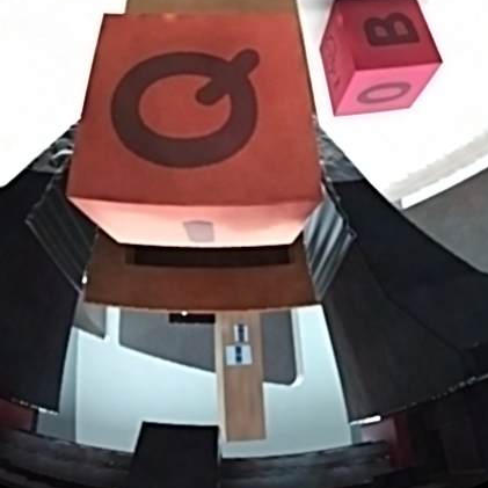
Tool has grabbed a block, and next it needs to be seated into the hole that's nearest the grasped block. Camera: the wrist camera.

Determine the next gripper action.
Shift the block 0.3 cm toward the camera. Then slide it straight in.

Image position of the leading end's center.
(203, 172)

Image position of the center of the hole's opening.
(208, 194)

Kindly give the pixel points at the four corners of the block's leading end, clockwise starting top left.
(132, 104), (276, 104), (291, 243), (118, 242)

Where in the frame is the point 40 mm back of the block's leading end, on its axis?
(197, 116)

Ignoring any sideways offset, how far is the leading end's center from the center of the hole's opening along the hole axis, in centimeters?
1.7 cm

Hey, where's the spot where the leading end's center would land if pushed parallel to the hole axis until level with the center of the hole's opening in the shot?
(206, 187)

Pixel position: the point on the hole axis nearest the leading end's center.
(205, 179)
